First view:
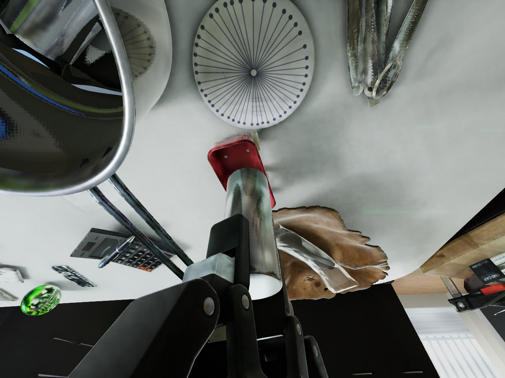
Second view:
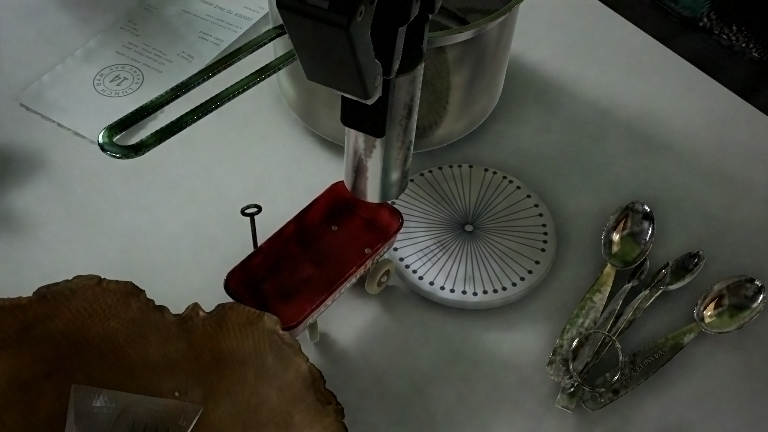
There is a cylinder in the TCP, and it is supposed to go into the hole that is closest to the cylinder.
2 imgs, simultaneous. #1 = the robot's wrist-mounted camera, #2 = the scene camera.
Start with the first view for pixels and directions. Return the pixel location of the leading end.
(247, 184)

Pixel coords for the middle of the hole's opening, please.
(245, 183)

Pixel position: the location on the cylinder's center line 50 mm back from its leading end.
(248, 236)

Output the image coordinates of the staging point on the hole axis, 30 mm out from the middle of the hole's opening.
(245, 204)

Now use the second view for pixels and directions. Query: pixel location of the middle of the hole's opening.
(316, 249)

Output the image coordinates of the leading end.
(376, 178)

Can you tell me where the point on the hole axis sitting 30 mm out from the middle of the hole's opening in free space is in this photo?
(315, 212)

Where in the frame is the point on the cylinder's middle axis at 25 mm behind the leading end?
(379, 143)

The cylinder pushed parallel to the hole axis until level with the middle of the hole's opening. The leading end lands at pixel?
(374, 226)

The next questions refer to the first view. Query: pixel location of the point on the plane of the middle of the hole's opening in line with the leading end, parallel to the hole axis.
(247, 157)

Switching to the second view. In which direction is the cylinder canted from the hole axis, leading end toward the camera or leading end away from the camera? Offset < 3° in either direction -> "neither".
neither

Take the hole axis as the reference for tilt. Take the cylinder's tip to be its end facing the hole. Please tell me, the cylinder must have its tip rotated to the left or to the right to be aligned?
To the right.

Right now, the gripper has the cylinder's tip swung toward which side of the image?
Left

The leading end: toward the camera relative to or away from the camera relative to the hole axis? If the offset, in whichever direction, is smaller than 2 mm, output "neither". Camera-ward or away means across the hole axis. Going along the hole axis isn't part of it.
away

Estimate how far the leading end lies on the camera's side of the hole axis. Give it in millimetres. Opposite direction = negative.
-15.1

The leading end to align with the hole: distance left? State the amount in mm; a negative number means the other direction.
29.9

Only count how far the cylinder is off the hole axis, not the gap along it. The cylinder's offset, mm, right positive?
29.9 mm
